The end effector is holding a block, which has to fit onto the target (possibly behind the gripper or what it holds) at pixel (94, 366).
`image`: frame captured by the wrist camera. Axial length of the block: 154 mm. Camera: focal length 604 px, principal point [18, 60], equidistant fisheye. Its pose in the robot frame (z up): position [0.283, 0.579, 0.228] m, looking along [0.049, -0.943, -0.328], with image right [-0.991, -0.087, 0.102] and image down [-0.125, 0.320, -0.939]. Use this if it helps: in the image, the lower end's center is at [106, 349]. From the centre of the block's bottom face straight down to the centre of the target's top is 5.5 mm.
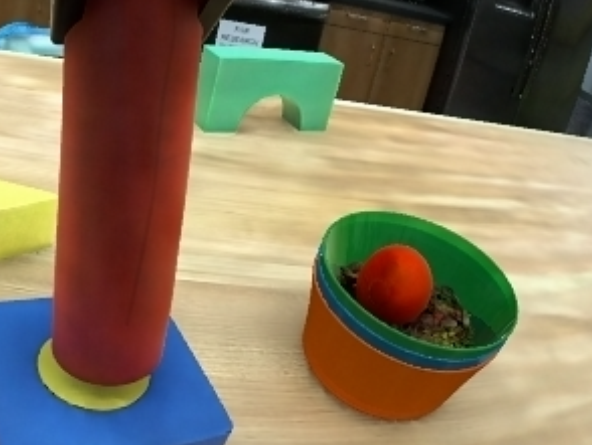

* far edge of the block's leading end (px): [115, 315]
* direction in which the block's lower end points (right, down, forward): [-0.01, 0.97, 0.26]
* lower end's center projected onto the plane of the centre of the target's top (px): [103, 359]
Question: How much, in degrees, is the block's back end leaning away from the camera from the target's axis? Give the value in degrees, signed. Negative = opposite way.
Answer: 2
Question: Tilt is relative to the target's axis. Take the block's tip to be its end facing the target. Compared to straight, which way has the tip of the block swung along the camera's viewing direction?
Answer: Toward the camera
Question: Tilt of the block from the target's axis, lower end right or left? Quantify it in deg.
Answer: right, 6°
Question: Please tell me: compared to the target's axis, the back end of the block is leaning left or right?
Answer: left
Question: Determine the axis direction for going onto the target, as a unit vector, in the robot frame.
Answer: [0.00, 0.00, -1.00]
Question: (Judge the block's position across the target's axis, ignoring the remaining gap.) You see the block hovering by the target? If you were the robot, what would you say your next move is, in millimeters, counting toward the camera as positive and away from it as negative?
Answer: +4 mm
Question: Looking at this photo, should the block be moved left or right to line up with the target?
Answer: It should be moved left.
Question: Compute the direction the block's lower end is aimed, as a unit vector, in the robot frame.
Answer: [-0.10, 0.06, -0.99]
